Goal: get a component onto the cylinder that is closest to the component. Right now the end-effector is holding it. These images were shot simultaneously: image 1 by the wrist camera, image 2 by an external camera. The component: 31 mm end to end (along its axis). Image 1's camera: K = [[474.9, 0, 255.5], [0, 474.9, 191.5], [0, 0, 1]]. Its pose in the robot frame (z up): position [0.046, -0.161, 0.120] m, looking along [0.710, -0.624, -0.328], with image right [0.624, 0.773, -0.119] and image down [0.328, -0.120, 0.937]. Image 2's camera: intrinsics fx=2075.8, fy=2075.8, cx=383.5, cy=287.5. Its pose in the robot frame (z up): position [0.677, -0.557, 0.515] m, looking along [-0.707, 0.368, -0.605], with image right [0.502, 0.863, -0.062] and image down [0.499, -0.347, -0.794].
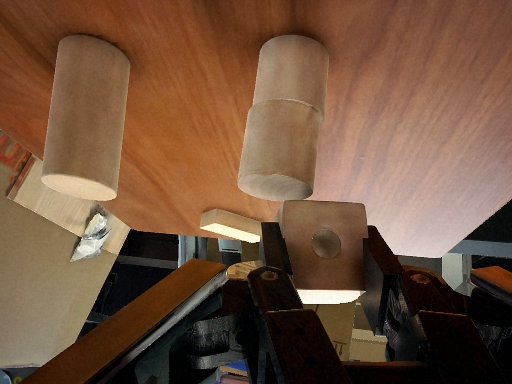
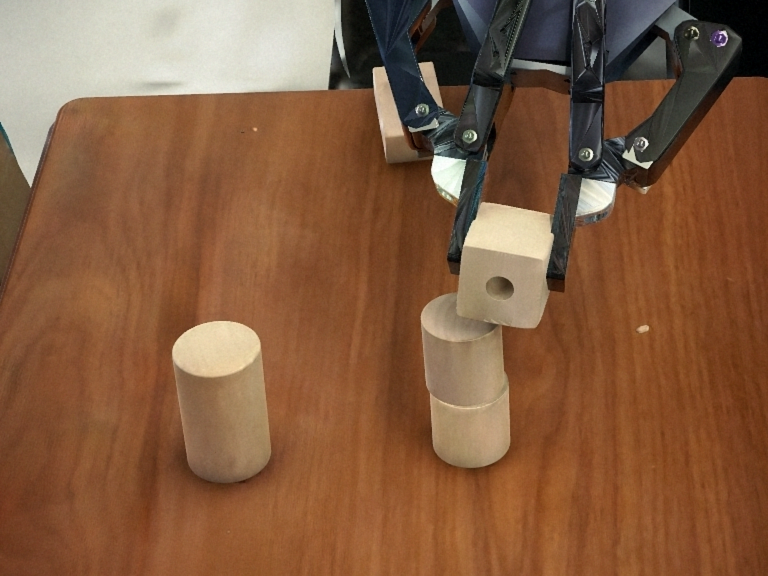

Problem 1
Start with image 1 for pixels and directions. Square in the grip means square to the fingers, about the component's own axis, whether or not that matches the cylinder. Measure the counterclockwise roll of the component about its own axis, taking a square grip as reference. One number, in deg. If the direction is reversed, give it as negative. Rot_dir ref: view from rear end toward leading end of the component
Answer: -3
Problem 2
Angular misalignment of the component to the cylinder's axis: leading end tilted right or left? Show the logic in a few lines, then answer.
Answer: Leading end at (315, 214)
30 mm back along its center line: (318, 296)
If it were straight, that would be at (308, 296)
The difference has a component of 9.4 px right
At about 2.92 px/mm, that's 9.4 / 2.92 = 3.2 mm
Its rear end leans asin(3.2 / 30) = 6° that way, so its leading end points left
Answer: Left
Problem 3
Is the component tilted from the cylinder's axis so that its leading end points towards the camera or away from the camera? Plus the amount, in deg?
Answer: 2° away
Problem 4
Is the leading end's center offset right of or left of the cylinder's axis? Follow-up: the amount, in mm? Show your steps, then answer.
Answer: Leading end at (315, 214), cylinder at (274, 189)
Gap along the axis ≈ 7.7 mm
Pushed straight on, it lands at (316, 194)
Its miss has a component of 42.3 px right
Scale that way ≈ 2.69 px/mm
Offset = 42.3 / 2.69 = 15.7 mm
Answer: 15.7 mm right
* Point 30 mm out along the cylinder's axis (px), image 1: (265, 268)
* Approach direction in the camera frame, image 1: [0.12, -0.94, 0.33]
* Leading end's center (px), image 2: (504, 301)
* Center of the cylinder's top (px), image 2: (460, 315)
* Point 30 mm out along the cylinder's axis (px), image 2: (457, 247)
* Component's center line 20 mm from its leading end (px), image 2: (509, 255)
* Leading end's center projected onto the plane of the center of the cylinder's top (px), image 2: (504, 318)
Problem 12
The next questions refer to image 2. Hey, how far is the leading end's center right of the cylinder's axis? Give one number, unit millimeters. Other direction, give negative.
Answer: 15.5
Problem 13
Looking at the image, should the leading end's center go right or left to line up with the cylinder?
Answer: Left
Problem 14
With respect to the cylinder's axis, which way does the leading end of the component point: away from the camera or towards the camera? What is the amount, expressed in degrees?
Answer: 1° towards
